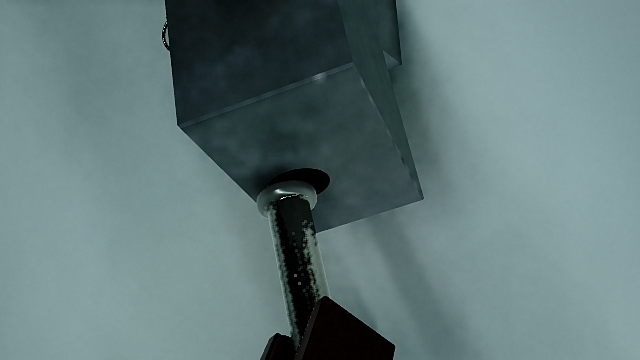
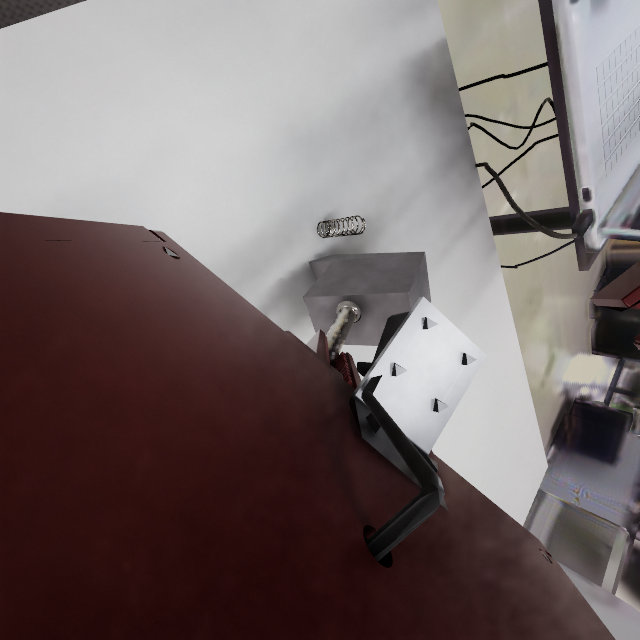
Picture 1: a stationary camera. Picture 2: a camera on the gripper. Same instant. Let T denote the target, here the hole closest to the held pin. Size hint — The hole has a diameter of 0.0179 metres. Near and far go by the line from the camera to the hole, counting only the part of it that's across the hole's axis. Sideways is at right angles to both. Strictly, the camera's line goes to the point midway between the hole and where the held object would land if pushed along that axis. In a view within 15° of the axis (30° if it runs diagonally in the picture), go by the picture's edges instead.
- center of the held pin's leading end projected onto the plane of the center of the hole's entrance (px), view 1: (284, 186)
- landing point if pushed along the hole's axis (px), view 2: (350, 308)
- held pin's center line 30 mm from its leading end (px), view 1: (306, 293)
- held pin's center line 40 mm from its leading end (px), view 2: (330, 349)

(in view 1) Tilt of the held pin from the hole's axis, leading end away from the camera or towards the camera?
away

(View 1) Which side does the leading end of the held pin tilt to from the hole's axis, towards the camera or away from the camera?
away
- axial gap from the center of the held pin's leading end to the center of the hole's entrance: 3 mm
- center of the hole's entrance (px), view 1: (298, 185)
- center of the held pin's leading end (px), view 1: (285, 195)
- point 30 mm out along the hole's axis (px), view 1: (317, 284)
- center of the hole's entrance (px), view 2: (349, 312)

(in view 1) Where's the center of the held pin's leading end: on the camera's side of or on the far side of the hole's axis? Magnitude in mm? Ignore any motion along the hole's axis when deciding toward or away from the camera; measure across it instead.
camera's side, 1 mm
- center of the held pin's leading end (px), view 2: (349, 310)
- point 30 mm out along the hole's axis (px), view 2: (333, 338)

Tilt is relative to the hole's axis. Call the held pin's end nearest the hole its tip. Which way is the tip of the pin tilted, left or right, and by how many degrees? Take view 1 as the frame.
Left, 2 degrees

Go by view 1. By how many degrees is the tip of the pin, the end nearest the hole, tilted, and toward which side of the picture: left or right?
2° to the left

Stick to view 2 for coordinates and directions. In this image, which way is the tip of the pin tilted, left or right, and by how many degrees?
Left, 4 degrees

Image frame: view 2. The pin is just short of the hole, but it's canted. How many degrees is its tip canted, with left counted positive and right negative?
+4°
